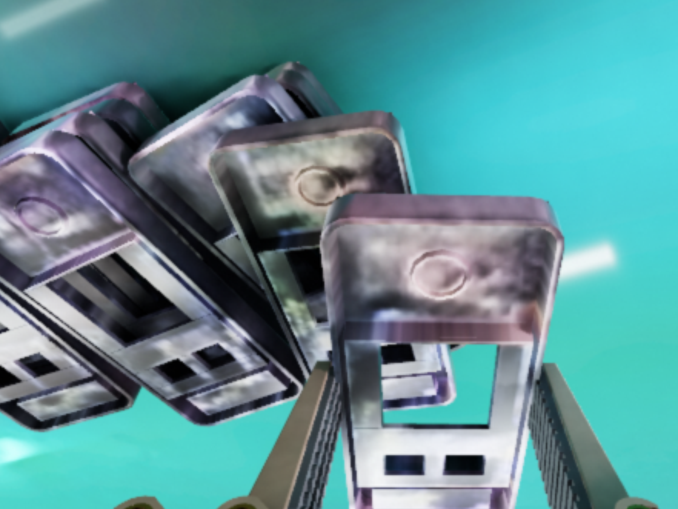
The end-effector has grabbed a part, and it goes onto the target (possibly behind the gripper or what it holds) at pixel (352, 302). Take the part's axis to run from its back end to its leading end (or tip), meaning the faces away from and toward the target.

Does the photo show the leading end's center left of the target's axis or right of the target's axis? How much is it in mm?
28.5 mm right
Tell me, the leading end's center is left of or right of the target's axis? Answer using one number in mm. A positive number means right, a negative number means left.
28.5
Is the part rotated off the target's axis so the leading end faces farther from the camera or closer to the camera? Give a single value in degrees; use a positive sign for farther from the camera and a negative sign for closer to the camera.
3
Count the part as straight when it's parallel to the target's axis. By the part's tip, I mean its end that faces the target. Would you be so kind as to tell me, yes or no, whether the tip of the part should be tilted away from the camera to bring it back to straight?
No
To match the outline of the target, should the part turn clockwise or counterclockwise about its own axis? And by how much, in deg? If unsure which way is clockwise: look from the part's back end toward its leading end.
10 degrees counterclockwise
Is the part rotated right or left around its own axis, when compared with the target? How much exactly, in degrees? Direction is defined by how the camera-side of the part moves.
10 degrees right
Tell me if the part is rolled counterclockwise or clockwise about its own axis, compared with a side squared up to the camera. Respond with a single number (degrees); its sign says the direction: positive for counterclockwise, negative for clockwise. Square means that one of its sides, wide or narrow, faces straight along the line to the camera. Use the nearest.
-2
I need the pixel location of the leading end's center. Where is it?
(436, 371)
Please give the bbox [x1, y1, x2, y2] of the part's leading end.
[326, 189, 558, 489]
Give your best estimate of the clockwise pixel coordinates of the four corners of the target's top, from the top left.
(195, 150), (396, 123), (459, 406), (323, 419)
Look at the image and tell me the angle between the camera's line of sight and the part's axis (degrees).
50
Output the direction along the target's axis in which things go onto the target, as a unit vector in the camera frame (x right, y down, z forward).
[-0.01, -0.61, 0.79]
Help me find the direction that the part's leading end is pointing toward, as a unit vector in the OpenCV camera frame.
[-0.02, -0.57, 0.82]
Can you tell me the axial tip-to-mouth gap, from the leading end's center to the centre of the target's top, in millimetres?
28.6
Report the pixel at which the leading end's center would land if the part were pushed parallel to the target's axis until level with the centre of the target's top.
(436, 302)
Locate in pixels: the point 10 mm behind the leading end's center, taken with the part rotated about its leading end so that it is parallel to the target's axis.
(436, 400)
